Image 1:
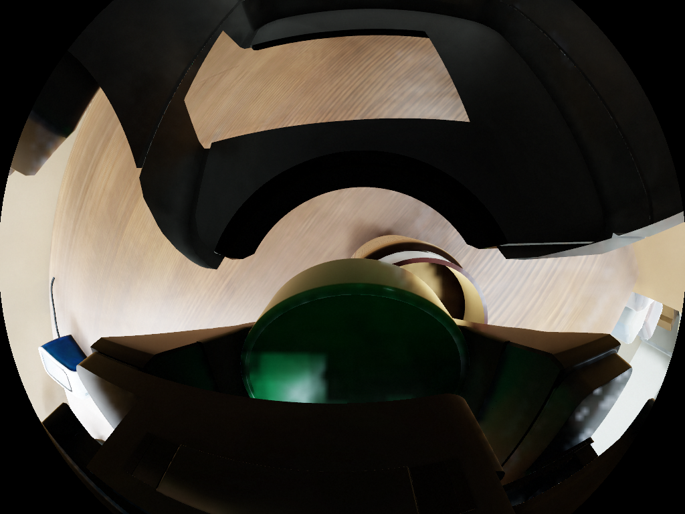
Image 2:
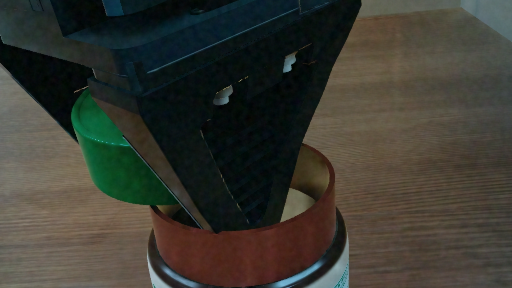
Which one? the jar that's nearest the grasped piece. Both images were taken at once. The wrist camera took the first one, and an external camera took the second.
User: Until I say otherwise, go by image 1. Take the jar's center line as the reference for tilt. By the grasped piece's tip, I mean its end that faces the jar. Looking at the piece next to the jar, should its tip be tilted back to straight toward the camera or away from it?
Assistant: Its tip should be tilted back away from the camera.
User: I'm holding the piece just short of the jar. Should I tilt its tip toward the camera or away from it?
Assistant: Away from the camera.
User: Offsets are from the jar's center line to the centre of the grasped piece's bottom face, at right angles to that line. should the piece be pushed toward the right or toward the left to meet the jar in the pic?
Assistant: toward the right
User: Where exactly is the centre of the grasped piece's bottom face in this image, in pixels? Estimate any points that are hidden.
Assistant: [355, 351]
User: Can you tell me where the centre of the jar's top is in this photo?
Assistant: [418, 336]
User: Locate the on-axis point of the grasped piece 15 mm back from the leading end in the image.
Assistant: [354, 381]
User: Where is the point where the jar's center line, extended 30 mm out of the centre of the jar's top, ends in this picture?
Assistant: [441, 385]
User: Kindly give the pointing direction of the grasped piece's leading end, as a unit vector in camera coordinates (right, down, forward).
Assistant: [0.05, -0.24, 0.97]
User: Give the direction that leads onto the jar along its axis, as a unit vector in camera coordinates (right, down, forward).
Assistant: [0.07, -0.15, 0.99]
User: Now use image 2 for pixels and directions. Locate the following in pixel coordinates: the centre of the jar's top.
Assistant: [240, 177]
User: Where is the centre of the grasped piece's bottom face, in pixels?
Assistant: [188, 142]
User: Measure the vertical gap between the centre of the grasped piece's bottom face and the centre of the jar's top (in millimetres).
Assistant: 5.8
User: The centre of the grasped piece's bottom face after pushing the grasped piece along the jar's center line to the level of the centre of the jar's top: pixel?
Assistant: [191, 157]
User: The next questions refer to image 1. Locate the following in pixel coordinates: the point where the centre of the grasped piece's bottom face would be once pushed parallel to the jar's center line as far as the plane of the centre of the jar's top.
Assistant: [355, 343]
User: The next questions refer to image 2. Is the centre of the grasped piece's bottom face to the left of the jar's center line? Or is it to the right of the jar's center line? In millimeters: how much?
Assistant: 15.2 mm left
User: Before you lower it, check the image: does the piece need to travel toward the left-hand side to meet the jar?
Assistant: No
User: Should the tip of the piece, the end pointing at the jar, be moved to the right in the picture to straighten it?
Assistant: No
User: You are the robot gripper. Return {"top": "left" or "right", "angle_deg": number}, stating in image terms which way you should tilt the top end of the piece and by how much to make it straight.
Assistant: {"top": "right", "angle_deg": 4}
